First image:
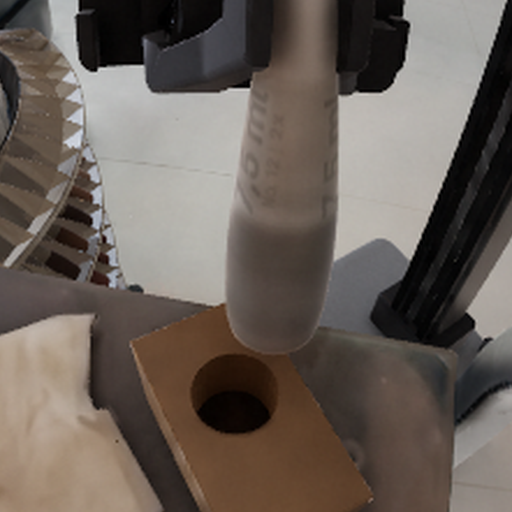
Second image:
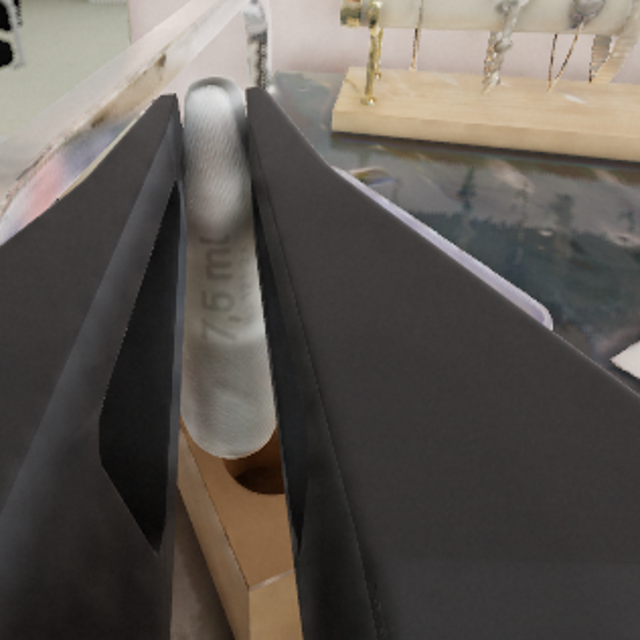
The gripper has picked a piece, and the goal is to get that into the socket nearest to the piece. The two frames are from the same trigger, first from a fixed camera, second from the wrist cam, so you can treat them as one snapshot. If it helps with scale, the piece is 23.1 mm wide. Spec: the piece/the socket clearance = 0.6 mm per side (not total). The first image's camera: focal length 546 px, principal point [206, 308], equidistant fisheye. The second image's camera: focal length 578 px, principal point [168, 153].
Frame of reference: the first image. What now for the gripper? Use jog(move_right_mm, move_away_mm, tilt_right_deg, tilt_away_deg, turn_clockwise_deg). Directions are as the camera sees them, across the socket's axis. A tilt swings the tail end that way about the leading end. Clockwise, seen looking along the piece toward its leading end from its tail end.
jog(-7.6, -9.2, 1, -7, 0)
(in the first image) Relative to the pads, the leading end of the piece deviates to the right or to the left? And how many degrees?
right, 1°
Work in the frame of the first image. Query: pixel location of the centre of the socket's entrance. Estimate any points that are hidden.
[235, 392]
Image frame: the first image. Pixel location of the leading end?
[272, 322]
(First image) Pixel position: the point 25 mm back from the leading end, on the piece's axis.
[280, 248]
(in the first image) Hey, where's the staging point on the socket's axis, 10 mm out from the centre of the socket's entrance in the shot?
[235, 376]
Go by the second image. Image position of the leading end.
[230, 417]
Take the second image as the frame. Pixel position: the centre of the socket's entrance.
[266, 450]
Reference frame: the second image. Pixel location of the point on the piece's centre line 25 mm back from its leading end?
[226, 350]
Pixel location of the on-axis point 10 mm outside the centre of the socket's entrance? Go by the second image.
[266, 424]
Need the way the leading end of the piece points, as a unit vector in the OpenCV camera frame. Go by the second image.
[0.10, 0.82, 0.56]
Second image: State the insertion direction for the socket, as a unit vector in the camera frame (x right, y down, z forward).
[0.08, 0.88, 0.46]
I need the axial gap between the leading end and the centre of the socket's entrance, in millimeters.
22.7 mm
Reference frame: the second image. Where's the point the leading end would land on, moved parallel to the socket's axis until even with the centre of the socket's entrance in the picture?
[232, 477]
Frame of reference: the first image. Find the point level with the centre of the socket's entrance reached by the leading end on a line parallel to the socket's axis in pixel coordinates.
[265, 365]
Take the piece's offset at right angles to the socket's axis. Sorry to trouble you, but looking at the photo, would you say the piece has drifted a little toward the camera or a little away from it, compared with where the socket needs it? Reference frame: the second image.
toward
